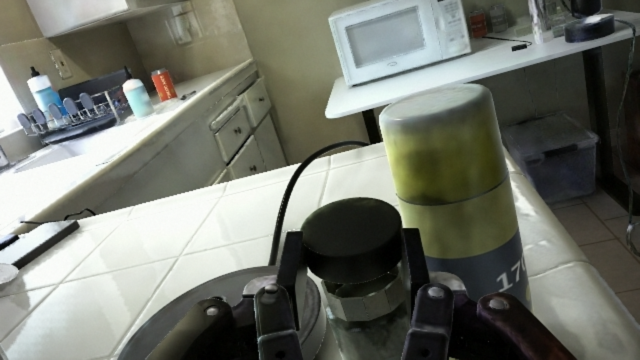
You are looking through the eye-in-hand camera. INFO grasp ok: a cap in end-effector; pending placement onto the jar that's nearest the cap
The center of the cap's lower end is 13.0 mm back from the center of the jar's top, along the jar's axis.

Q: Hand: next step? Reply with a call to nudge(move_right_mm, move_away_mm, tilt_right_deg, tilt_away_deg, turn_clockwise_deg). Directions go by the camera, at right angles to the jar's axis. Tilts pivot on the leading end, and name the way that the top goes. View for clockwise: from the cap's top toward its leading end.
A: nudge(0.1, 1.9, -4, 9, 0)
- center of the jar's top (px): (362, 273)
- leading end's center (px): (354, 250)
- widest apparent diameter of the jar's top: 84 px
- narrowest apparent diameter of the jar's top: 45 px
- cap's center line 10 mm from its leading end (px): (350, 232)
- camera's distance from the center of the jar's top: 22.9 cm
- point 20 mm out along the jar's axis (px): (350, 235)
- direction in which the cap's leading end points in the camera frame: [0.21, 0.85, 0.47]
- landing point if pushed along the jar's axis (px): (362, 275)
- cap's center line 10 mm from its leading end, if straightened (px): (348, 231)
